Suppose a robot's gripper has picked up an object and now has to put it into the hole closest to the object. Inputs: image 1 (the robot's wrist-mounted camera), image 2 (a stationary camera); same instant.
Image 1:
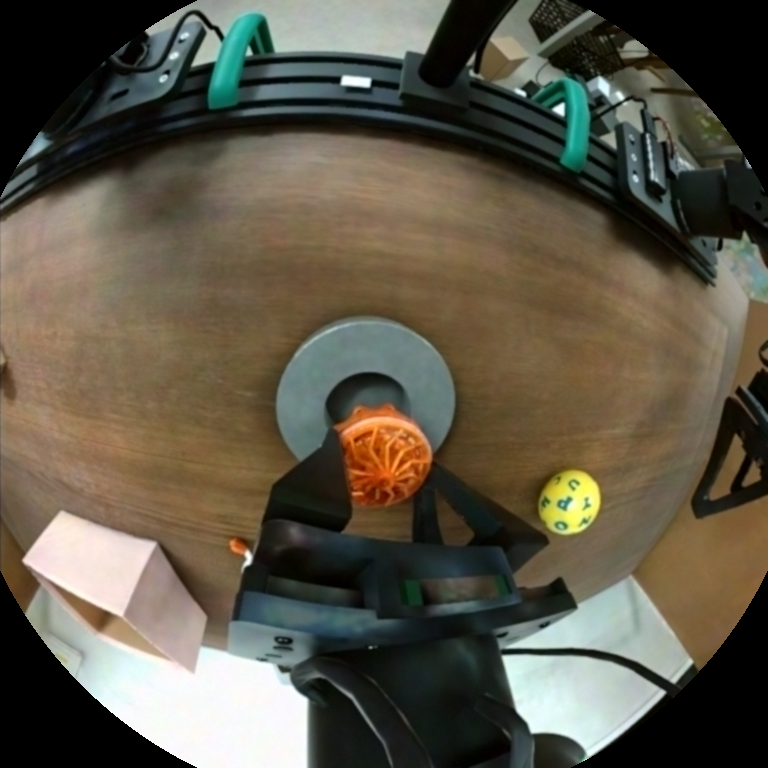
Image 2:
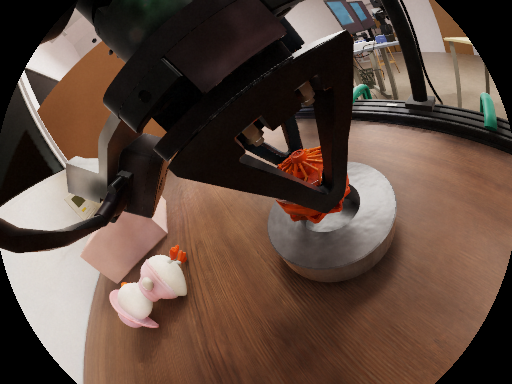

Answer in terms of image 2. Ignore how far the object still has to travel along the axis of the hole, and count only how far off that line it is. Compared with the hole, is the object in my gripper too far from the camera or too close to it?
It's too close to the camera.

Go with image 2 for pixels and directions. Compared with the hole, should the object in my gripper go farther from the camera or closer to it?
It should go farther from the camera.

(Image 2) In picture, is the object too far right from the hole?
No

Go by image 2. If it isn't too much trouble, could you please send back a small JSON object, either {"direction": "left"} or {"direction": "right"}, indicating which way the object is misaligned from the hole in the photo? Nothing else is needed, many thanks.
{"direction": "left"}
